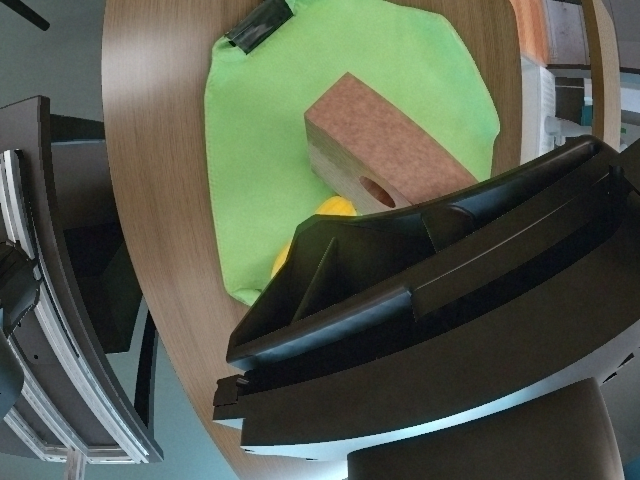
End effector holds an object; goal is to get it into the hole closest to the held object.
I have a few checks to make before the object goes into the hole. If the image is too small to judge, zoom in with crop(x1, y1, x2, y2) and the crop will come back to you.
crop(310, 130, 410, 230)
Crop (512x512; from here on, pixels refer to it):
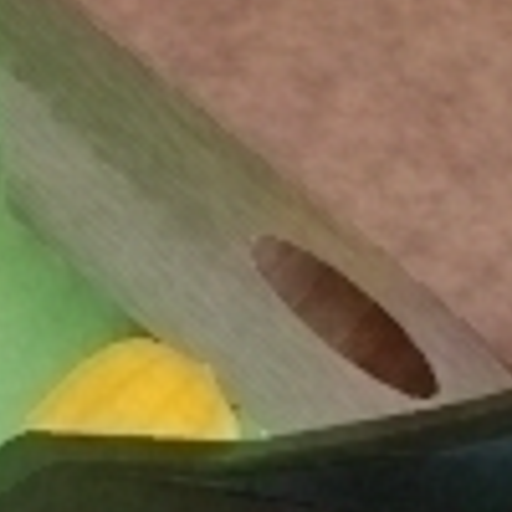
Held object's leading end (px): (207, 364)
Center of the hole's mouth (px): (343, 318)
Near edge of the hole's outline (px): (368, 294)
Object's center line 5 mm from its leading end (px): (172, 401)
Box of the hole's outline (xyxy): [250, 235, 438, 399]
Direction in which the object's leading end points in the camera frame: [0.69, -0.72, -0.06]
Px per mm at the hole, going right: 11.3
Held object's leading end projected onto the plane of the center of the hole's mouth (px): (267, 295)
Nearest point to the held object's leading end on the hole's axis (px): (279, 393)
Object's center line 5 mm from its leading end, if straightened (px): (174, 403)
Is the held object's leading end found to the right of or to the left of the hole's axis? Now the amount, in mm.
Left, 7 mm
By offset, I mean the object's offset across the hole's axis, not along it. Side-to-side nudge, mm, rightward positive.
7 mm
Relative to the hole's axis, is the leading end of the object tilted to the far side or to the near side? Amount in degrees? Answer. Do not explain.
Near side, 4 degrees
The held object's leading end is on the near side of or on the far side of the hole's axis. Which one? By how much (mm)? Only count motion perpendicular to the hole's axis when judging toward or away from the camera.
Far side, 12 mm
